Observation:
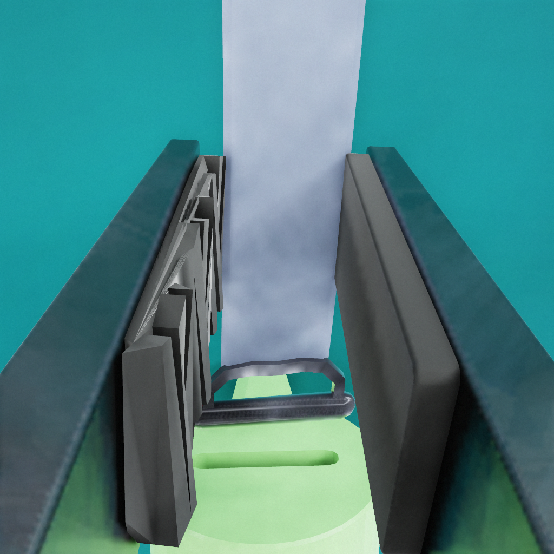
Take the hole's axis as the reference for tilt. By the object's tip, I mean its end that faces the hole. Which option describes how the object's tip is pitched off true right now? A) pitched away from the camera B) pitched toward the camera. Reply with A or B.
A
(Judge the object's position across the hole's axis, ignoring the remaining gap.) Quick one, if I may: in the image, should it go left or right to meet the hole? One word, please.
left
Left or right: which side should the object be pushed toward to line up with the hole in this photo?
left
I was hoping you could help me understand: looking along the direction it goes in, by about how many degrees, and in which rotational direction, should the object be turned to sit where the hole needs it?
4° clockwise
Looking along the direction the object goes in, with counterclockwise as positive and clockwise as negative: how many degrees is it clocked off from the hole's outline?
4°
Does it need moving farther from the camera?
Yes.
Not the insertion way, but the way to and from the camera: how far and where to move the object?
12 mm farther from the camera
